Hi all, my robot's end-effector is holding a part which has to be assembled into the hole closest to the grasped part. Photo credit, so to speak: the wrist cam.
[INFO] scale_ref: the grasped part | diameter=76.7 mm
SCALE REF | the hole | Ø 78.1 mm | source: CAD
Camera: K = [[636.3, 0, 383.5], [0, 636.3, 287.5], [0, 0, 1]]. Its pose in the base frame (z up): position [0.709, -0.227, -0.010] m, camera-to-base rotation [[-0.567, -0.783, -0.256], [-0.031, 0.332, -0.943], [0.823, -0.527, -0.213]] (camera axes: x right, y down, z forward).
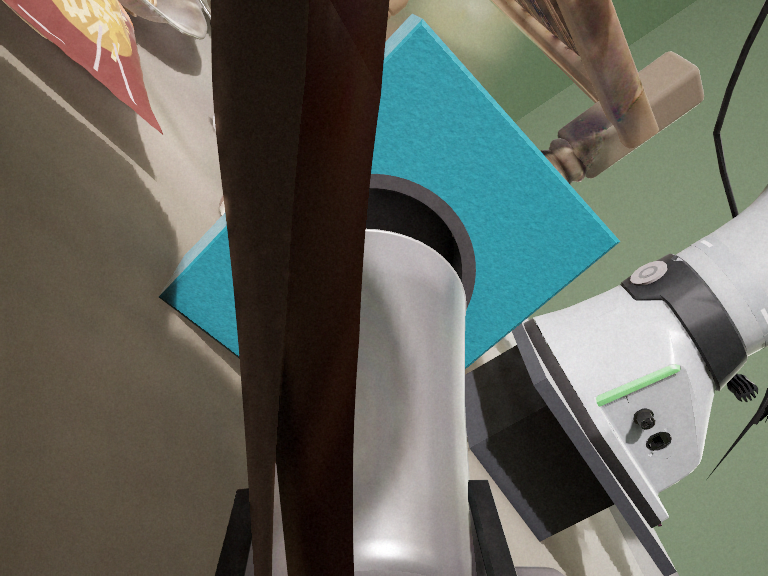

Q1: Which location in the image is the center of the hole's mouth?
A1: (370, 277)
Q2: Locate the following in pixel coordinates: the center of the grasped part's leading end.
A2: (361, 314)
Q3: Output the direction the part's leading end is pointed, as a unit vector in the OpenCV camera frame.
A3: [-0.05, -0.65, 0.76]
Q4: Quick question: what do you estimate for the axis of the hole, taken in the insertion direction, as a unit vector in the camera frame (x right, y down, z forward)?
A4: [-0.04, -0.43, 0.90]
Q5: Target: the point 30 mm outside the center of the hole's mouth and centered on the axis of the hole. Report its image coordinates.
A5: (372, 309)
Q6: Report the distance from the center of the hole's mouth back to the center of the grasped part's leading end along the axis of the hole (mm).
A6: 39.5 mm
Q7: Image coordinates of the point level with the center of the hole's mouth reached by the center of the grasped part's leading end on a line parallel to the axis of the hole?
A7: (360, 270)
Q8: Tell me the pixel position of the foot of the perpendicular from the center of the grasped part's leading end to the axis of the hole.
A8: (372, 321)
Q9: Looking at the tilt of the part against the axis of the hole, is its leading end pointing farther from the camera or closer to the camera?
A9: closer
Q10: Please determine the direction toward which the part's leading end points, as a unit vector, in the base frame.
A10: [0.34, -0.93, 0.14]
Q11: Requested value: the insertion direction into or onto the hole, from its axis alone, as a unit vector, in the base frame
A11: [0.13, -0.99, 0.00]
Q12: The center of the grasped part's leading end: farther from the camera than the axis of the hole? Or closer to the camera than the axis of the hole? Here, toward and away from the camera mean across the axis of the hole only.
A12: closer
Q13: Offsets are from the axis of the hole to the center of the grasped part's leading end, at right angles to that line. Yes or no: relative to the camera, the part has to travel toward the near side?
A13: No
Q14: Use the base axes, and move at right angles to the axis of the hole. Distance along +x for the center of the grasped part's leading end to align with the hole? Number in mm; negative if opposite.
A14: -5.0
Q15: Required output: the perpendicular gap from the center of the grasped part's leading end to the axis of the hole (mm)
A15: 5.3 mm
